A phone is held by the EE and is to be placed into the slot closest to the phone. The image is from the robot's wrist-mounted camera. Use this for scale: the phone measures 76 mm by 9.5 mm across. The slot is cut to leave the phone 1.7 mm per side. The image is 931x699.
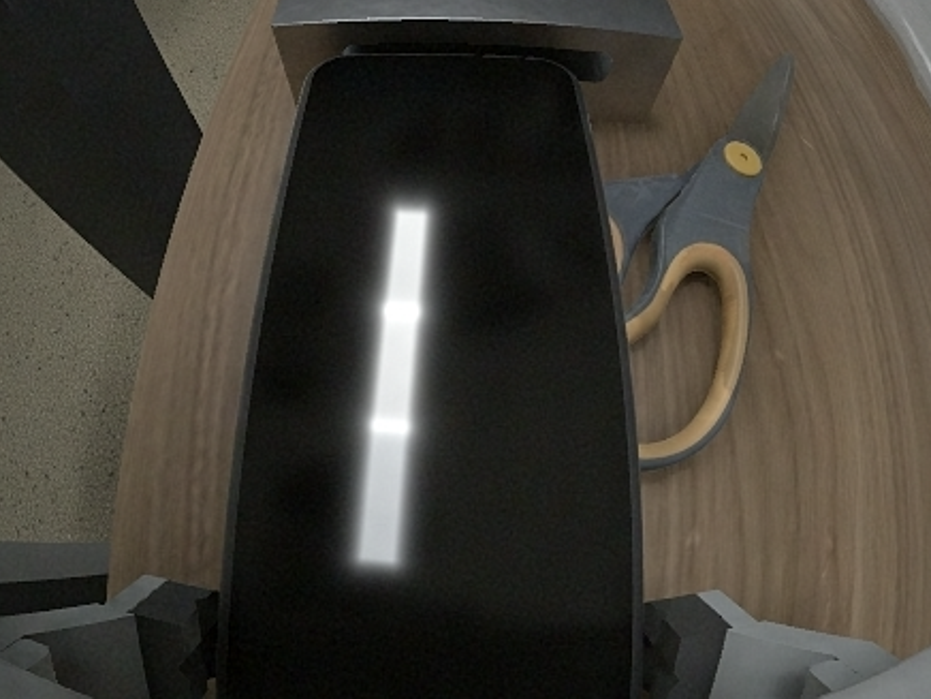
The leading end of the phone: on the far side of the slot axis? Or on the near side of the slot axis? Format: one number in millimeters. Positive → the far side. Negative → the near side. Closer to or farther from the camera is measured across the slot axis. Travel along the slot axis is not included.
-2.8
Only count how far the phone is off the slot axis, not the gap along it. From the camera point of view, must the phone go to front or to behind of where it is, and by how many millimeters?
To behind, 2.8 mm
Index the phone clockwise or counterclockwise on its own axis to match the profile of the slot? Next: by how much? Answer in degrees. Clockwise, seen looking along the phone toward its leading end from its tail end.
0°
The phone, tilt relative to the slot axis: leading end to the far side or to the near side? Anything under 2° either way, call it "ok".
far side
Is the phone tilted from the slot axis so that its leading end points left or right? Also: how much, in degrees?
0°
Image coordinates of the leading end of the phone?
(442, 61)
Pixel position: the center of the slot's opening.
(479, 60)
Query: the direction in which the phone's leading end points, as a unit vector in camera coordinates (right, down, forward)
[0.03, -0.89, 0.45]
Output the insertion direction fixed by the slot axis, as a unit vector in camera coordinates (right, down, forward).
[0.03, -0.92, 0.39]
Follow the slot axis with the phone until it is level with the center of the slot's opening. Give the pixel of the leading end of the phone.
(442, 54)
